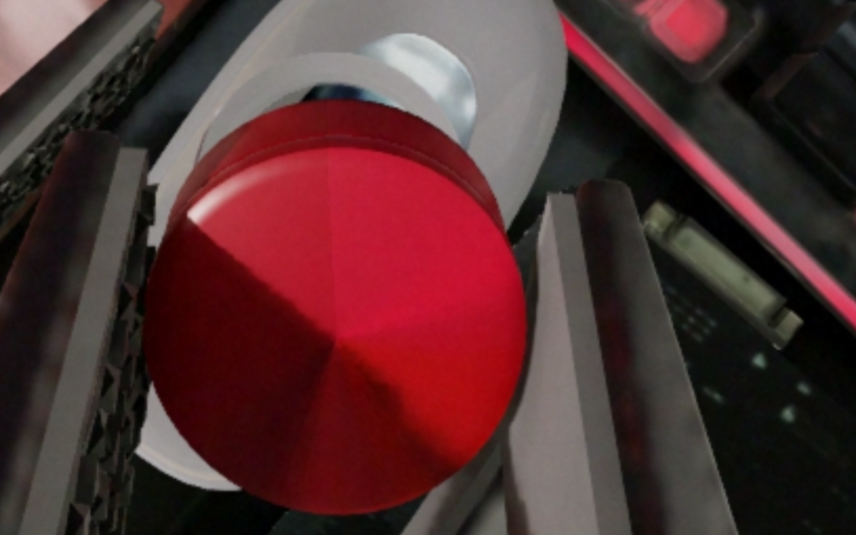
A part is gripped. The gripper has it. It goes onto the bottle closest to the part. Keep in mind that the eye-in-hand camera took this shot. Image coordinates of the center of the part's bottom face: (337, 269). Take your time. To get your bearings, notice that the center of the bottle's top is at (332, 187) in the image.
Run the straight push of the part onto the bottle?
No. Tilt the part's top 16.1° up in the image, pivoting on its lower end. Move the part 7.4 mm up in the image. Then push it straight on.
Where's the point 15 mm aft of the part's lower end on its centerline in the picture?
(337, 326)
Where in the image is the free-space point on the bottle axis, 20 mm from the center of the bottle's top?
(335, 177)
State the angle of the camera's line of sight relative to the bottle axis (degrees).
2.3°
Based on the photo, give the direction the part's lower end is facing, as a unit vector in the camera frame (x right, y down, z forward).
[-0.05, -0.27, 0.96]
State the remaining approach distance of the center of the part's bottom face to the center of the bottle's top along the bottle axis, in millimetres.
Hard to tell from nearly end-on: about 0 to 9 mm. A side view would help.
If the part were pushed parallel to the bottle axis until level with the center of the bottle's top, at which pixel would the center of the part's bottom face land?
(336, 268)
